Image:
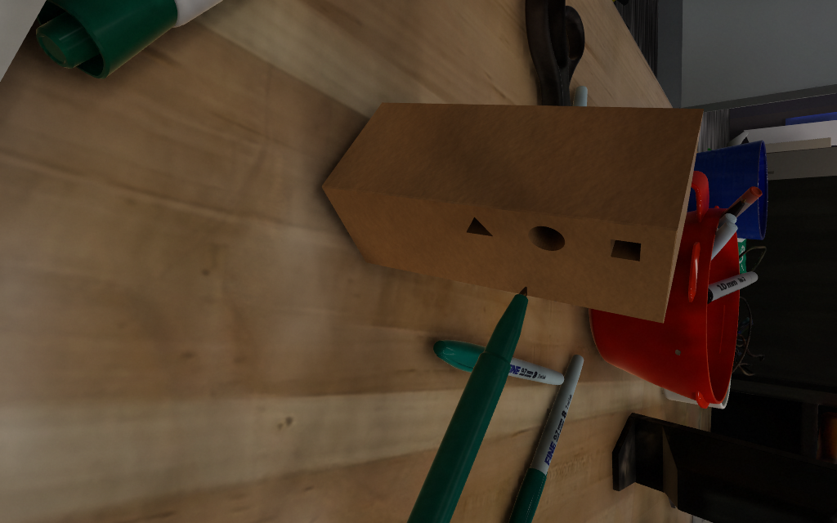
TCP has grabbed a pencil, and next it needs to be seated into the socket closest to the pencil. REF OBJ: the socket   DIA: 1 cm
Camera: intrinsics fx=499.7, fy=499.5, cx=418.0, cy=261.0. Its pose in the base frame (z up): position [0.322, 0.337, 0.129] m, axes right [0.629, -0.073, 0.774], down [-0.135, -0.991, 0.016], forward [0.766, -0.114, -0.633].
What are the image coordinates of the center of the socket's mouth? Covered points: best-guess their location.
(546, 238)
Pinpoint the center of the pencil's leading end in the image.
(526, 287)
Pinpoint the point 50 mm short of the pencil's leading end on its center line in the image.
(447, 476)
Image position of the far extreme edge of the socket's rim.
(542, 249)
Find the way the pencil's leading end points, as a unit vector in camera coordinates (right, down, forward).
[0.43, -0.82, 0.38]
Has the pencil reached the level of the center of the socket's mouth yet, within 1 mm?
no
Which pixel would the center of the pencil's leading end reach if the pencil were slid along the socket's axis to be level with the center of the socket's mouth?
(543, 242)
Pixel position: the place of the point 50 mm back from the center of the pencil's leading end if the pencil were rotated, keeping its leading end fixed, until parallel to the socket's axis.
(453, 475)
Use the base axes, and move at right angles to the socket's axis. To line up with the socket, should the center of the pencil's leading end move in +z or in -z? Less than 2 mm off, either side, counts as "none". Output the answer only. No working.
none
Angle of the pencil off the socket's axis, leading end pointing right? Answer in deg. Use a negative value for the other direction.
1.3
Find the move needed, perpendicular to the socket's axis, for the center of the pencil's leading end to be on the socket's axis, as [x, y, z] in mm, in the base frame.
[-1.1, 1.2, 1.5]
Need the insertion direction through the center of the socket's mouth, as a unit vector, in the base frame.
[0.73, 0.68, 0.00]
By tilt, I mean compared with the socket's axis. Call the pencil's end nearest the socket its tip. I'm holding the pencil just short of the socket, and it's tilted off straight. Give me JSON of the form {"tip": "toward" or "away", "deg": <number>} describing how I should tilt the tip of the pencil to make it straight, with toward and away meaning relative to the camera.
{"tip": "away", "deg": 6.4}
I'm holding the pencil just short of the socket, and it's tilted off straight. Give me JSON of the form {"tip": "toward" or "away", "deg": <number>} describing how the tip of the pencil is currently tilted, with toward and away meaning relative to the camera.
{"tip": "toward", "deg": 6.4}
